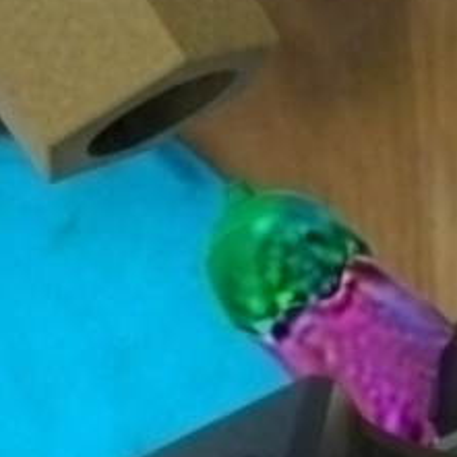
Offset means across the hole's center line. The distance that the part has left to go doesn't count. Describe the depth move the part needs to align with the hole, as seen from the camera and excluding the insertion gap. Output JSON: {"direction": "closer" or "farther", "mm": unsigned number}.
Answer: {"direction": "farther", "mm": 5.2}
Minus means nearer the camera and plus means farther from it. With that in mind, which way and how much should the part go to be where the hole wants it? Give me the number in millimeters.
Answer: +5.2 mm
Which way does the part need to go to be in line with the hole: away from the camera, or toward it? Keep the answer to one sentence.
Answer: It needs to go away from the camera.
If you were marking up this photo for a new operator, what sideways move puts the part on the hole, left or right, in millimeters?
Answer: Left, 2.5 mm
